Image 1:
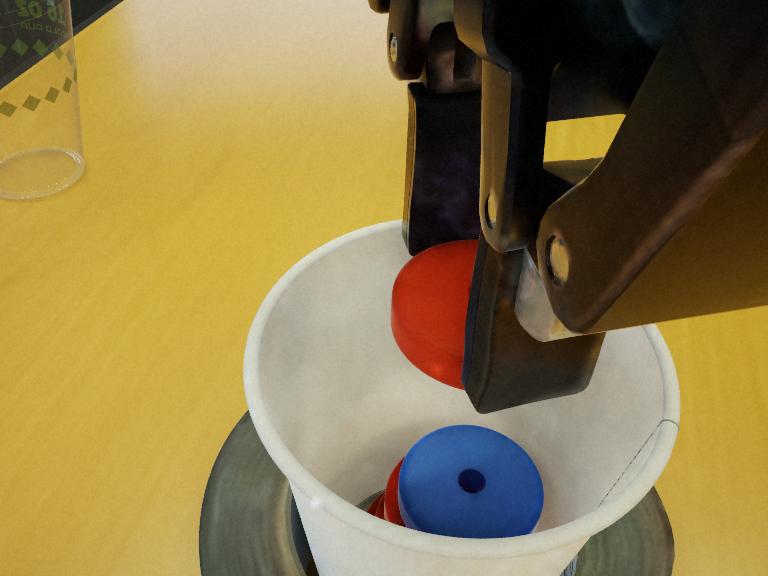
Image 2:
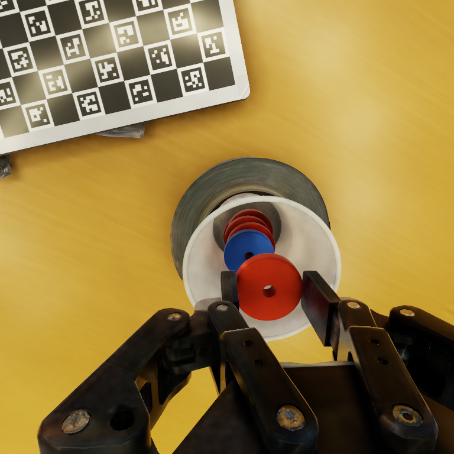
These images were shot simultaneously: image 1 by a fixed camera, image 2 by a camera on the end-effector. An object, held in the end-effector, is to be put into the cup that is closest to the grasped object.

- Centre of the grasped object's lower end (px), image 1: [479, 328]
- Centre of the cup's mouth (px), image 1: [461, 346]
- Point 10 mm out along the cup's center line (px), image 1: [467, 311]
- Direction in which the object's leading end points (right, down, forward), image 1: [-0.03, 0.75, 0.66]
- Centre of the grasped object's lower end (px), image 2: [266, 283]
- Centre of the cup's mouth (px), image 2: [262, 274]
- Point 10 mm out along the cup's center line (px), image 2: [264, 282]
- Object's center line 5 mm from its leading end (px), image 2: [267, 287]
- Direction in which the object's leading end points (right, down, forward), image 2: [-0.04, -0.26, 0.96]
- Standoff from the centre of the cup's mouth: 2.5 mm
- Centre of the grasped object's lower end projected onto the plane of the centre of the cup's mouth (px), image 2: [265, 281]
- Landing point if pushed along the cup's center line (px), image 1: [477, 336]
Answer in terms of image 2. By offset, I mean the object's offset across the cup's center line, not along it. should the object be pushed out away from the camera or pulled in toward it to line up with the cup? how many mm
pulled in toward the camera, 4.6 mm
